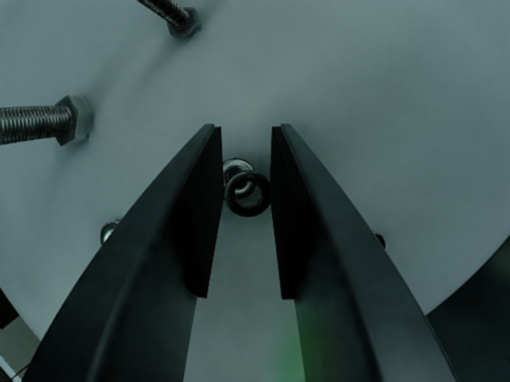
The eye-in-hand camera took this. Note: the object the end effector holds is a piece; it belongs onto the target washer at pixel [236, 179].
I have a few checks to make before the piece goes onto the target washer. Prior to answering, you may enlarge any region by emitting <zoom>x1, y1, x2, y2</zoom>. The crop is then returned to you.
<zoom>200, 140, 320, 260</zoom>
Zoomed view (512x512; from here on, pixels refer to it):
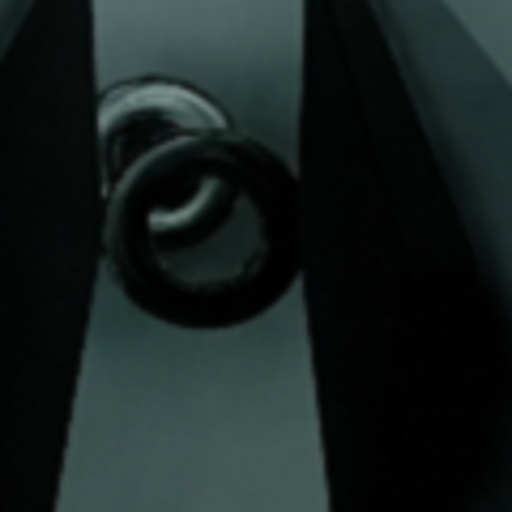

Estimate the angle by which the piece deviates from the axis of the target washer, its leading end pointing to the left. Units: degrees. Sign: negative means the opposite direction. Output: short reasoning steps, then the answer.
Leading end at (204, 227)
10 mm back along its center line: (202, 257)
If it were straight, that would be at (181, 256)
The difference has a component of 20.1 px to the right
At about 11.43 px/mm, that's 20.1 / 11.43 = 1.8 mm
Its rear end leans asin(1.8 / 10) = 10° that way, so its leading end points to the left
So: 10

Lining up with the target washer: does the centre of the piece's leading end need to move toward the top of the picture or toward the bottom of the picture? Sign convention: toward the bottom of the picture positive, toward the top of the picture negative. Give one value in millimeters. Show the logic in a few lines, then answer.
Leading end at (204, 227), target washer at (153, 166)
Gap along the axis ≈ 14.5 mm
Pushed straight on, it lands at (230, 192)
Its miss has a component of 23.7 px toward the bottom of the picture
Scale that way ≈ 9.0 px/mm
Offset = 23.7 / 9.0 = 2.6 mm
So: -2.6

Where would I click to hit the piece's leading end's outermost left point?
(101, 227)

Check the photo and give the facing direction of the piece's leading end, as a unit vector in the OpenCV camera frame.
[-0.01, -0.25, 0.97]
